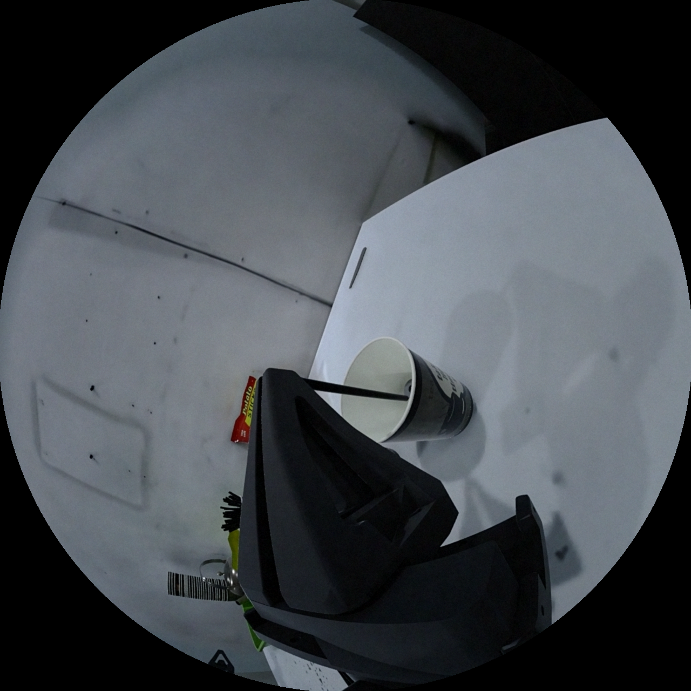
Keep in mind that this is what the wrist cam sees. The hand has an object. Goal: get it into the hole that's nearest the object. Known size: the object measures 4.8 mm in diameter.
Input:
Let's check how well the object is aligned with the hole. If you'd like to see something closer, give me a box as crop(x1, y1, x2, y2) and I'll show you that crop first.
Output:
crop(350, 350, 450, 450)
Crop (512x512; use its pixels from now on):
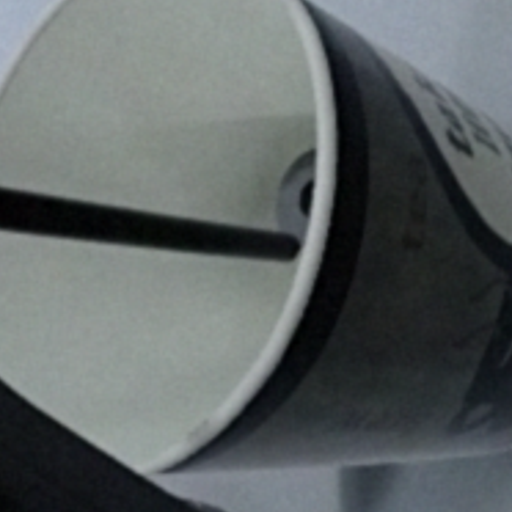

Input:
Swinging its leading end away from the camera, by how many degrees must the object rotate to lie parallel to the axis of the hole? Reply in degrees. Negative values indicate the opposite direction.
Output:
-20

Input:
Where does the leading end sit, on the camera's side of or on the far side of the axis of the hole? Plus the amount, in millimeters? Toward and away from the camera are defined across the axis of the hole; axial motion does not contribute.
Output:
camera's side, 1.2 mm

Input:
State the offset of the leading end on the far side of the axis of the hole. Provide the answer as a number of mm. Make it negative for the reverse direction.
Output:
-1.2

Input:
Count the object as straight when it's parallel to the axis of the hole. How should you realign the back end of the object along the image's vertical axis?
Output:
Tilt it up

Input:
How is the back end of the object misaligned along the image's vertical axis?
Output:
Tilted down

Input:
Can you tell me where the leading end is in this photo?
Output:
[285, 247]

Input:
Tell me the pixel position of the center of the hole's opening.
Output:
[313, 198]

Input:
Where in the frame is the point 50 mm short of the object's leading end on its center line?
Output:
[106, 224]

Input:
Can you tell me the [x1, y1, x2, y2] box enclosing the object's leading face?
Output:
[271, 232, 300, 263]

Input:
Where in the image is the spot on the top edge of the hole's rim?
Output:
[318, 178]

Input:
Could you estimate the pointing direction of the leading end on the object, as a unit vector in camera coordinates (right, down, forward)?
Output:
[0.63, 0.24, 0.74]

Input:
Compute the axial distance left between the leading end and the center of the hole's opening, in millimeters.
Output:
3.9 mm

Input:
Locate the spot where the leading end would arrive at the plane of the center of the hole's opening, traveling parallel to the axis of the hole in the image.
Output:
[303, 252]

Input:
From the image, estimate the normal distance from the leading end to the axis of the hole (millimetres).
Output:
8.6 mm
